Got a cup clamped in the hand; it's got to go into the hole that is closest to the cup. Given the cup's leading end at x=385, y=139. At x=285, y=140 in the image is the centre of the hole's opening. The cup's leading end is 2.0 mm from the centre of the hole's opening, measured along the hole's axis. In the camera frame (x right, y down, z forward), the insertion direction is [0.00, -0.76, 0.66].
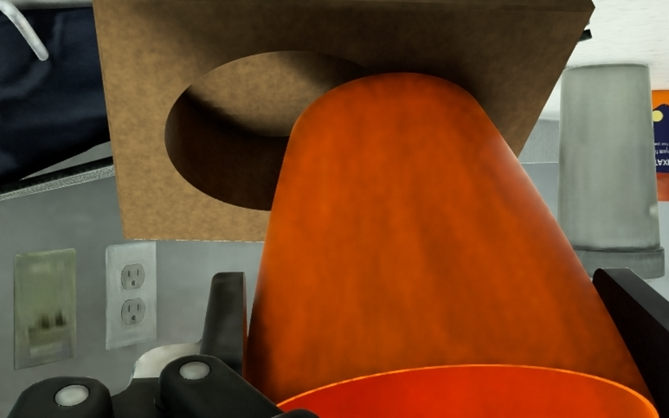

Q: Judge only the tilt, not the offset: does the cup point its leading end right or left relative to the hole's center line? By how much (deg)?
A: 1 deg right
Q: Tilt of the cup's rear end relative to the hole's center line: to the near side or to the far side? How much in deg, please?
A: 0 deg
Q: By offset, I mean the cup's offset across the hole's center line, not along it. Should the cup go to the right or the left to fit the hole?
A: It should go to the left.
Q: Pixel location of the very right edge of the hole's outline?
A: x=407, y=126
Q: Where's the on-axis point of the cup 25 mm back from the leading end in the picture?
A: x=398, y=218
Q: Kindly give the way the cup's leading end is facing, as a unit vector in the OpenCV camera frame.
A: [0.01, -0.75, 0.66]
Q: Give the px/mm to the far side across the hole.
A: 2.5
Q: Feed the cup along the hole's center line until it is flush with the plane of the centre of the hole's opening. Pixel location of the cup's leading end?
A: x=384, y=134
